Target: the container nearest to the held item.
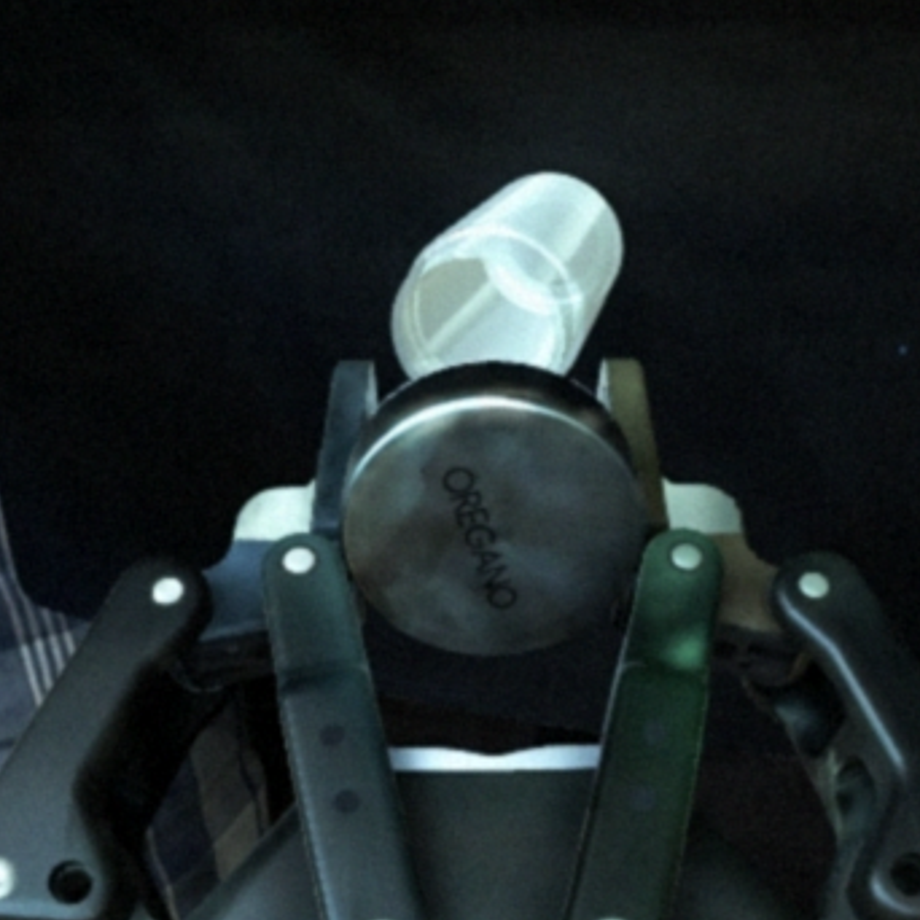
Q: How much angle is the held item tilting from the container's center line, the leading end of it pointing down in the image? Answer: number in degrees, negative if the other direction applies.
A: -2

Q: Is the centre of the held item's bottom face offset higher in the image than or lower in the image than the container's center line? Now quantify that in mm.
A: lower, 1.9 mm

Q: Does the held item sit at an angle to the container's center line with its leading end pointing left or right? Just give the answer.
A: left

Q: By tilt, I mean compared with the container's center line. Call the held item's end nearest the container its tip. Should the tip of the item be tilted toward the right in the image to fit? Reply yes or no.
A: yes

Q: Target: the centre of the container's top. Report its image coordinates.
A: [475, 334]

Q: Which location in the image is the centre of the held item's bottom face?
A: [491, 490]

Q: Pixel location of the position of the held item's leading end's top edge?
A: [492, 357]

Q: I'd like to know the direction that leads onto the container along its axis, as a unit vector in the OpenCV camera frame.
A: [0.26, -0.31, 0.91]

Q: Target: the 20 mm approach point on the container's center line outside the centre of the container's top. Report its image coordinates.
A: [449, 367]

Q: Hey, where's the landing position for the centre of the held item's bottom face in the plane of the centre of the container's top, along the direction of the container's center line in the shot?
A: [563, 351]

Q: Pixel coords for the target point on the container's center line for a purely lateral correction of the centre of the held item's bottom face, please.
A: [372, 464]
